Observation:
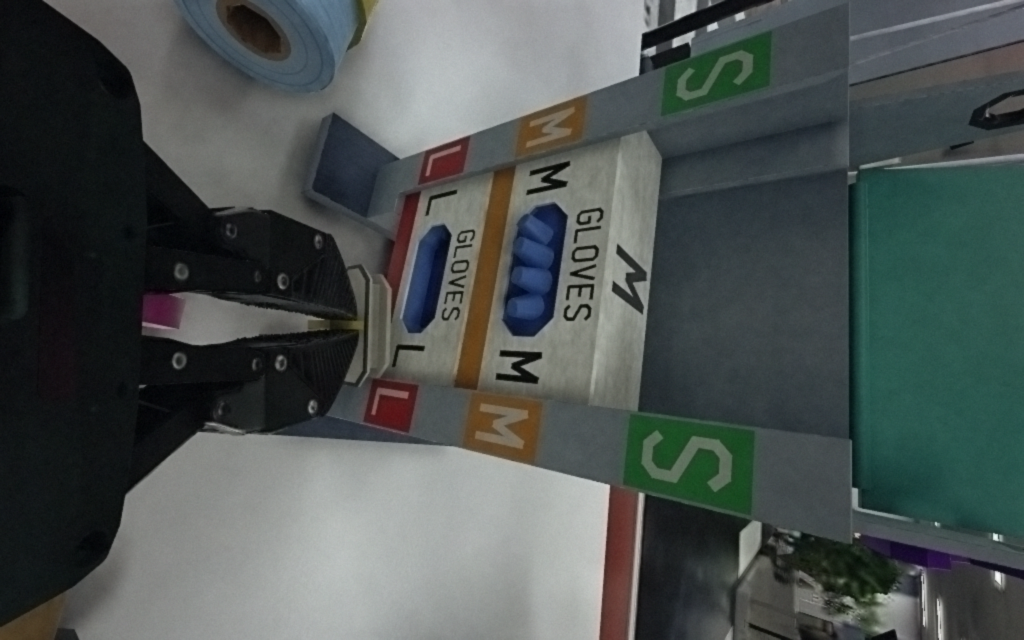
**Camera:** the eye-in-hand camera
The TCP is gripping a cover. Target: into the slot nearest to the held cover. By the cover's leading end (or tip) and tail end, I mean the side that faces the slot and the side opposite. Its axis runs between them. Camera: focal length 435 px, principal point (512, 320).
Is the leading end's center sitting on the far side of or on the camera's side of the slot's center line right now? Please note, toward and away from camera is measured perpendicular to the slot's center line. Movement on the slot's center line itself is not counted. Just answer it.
far side
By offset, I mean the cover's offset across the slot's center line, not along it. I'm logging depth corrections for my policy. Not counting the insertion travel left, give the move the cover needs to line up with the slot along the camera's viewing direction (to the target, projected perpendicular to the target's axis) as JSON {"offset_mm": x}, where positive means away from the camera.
{"offset_mm": -8.1}
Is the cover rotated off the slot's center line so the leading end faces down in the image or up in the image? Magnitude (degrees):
13° up
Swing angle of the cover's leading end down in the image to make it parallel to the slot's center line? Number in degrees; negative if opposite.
13
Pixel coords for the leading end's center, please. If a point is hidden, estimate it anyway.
(375, 326)
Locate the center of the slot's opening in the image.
(425, 277)
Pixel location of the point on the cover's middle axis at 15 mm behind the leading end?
(347, 325)
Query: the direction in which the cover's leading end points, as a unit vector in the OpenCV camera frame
[0.63, 0.04, 0.77]
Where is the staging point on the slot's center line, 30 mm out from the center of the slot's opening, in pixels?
(376, 254)
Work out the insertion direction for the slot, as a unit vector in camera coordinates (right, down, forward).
[0.58, 0.26, 0.77]
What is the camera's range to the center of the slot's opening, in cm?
22.4 cm
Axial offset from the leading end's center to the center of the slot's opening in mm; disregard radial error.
11.1 mm
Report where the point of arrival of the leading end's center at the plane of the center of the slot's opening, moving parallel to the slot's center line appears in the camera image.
(393, 331)
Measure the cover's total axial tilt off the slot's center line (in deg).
13
